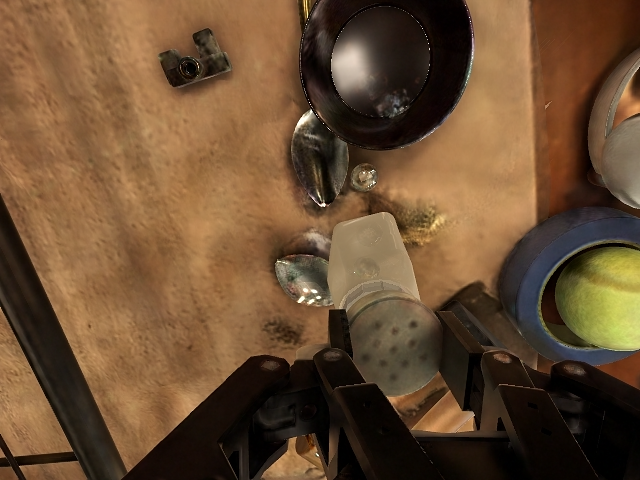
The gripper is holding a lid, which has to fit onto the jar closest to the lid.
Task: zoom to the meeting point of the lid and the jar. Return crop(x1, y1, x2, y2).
crop(280, 220, 460, 400)
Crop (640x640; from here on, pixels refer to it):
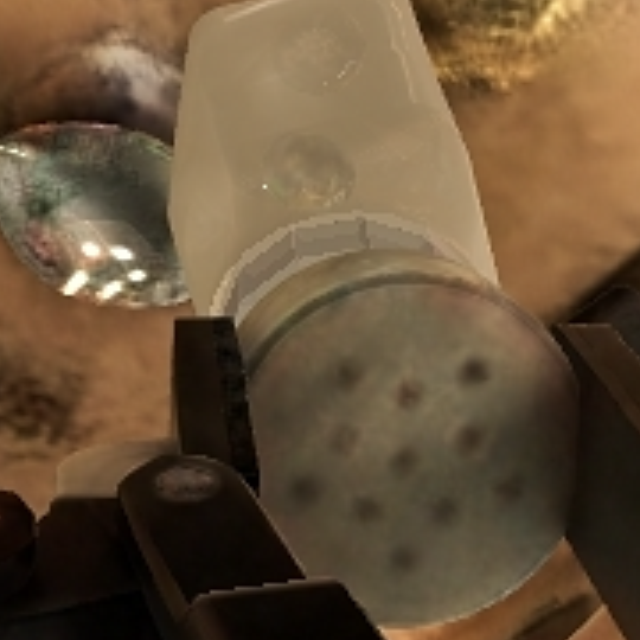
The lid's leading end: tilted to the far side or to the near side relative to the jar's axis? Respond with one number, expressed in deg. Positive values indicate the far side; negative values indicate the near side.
+15.2
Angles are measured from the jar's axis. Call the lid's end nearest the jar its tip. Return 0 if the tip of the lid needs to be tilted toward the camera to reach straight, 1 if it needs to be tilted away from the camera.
0
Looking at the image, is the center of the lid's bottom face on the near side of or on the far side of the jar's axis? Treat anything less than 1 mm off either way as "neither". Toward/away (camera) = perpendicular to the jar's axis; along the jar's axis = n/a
Near side
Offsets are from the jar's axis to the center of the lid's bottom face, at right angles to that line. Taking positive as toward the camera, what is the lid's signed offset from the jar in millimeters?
+2.5 mm
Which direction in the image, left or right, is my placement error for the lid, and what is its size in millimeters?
Right, 2.1 mm
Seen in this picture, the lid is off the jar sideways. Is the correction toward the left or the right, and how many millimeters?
Toward the left, 2.1 mm
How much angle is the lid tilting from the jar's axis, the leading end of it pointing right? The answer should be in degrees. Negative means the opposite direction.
-7.5
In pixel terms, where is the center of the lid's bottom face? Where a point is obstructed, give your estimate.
[378, 410]
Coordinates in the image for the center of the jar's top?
[354, 369]
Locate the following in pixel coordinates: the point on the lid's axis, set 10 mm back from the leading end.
[395, 438]
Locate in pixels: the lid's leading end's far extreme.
[411, 572]
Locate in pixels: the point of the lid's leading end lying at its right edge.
[546, 380]
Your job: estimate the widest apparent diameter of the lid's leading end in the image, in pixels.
342
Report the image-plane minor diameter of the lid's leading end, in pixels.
323
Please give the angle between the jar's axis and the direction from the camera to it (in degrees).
32.7
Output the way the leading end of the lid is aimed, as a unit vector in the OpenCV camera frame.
[-0.02, -0.08, 1.00]
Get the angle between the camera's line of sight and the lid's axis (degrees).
20.7
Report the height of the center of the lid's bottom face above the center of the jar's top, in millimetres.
13.4
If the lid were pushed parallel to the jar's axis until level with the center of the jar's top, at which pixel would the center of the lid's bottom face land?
[368, 350]
